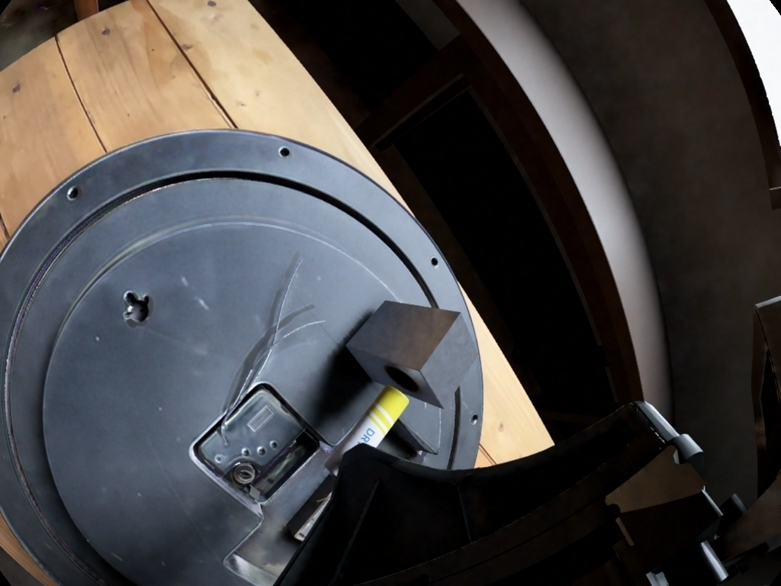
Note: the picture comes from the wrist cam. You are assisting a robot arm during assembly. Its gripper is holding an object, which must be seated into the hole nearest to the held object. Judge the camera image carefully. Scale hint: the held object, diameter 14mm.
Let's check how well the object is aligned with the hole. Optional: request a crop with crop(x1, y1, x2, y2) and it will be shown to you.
crop(330, 350, 450, 470)
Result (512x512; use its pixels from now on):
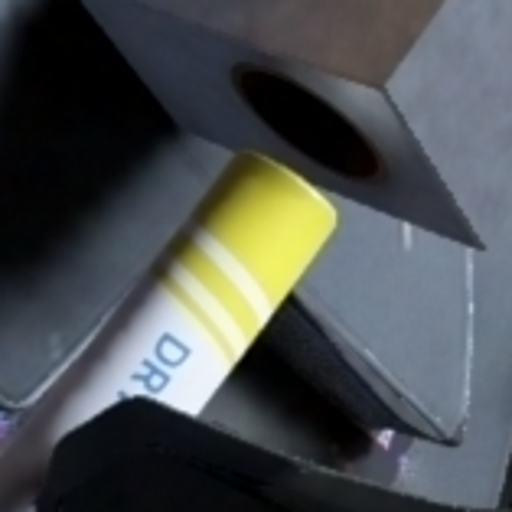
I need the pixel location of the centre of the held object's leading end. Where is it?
(289, 182)
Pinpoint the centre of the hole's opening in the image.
(308, 125)
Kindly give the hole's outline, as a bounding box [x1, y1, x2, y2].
[240, 70, 378, 177]
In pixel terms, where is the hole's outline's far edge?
(293, 145)
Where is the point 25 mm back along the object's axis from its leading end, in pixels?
(157, 359)
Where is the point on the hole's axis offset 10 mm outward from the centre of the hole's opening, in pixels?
(258, 191)
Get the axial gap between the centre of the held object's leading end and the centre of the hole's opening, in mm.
7.8 mm
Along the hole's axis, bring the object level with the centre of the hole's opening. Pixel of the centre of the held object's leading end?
(328, 130)
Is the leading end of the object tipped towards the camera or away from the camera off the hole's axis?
Towards
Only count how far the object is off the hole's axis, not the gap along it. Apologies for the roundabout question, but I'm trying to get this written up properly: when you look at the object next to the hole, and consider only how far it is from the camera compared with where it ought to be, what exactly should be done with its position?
Move it farther from the camera
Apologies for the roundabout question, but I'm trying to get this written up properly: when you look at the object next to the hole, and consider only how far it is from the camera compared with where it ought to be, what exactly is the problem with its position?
It's too close to the camera
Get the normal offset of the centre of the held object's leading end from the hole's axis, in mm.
3.8 mm
